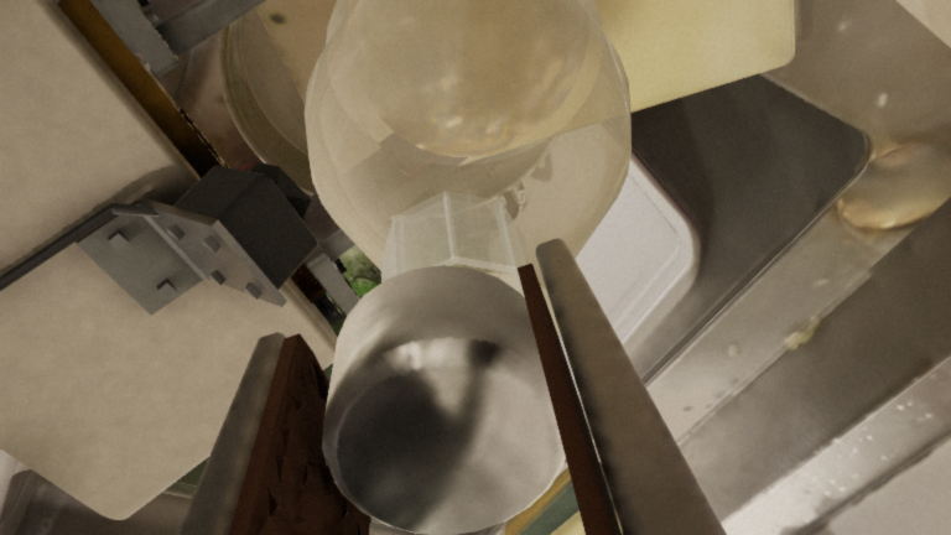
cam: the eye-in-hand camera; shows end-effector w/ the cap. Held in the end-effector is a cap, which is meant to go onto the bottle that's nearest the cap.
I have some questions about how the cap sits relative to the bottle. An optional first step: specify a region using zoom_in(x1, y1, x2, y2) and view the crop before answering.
zoom_in(170, 55, 650, 535)
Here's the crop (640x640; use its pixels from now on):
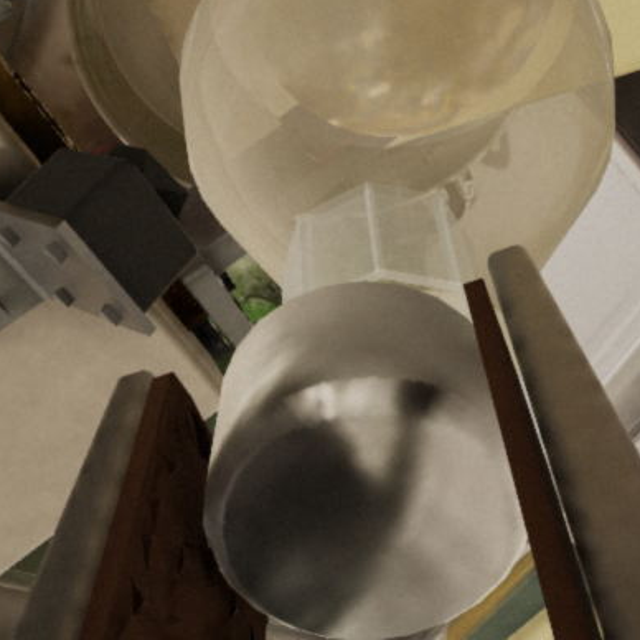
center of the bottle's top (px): (388, 349)
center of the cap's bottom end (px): (363, 407)
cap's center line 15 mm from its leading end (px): (368, 496)
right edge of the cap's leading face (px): (503, 392)
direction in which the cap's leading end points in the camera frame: [-0.07, -0.45, 0.89]
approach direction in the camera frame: [-0.10, -0.66, 0.74]
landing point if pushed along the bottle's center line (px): (356, 335)
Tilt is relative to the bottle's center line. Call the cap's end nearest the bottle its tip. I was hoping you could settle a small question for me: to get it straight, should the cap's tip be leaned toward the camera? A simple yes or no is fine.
Yes
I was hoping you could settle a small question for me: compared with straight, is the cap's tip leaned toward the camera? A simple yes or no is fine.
No
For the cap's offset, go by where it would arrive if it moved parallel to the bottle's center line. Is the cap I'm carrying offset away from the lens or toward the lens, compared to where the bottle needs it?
It's offset toward the lens.
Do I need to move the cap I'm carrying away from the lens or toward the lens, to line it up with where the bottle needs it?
I need to move it away from the lens.
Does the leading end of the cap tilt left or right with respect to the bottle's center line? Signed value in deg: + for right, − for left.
+1
